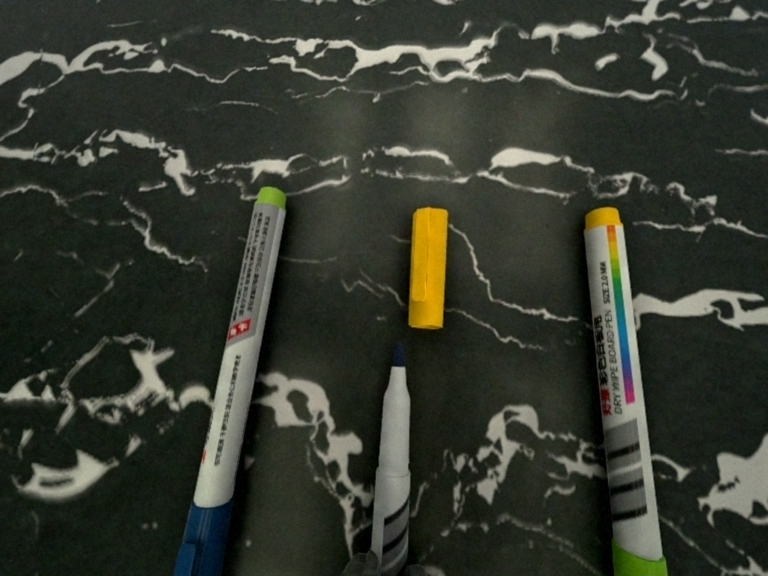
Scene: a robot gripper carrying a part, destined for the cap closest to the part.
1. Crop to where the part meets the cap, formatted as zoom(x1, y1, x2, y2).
zoom(330, 280, 500, 450)
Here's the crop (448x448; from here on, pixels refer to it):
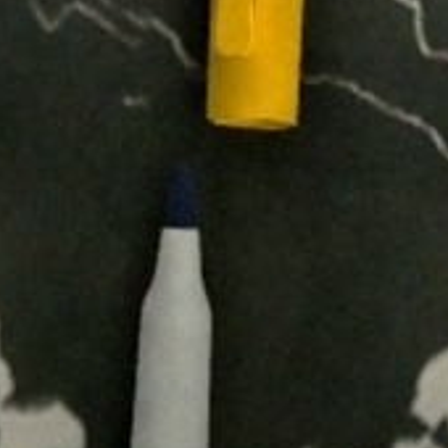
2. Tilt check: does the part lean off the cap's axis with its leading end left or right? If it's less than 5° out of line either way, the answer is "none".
none
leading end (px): (183, 165)
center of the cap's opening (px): (250, 123)
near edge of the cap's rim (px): (252, 119)
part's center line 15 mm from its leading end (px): (177, 294)
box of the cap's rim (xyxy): [213, 118, 289, 127]
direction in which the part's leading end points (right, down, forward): [0.06, -0.97, 0.22]
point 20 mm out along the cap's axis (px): (243, 294)
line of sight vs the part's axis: 88°
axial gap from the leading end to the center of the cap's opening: 5.7 mm
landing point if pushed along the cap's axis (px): (186, 118)
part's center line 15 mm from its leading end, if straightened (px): (175, 294)
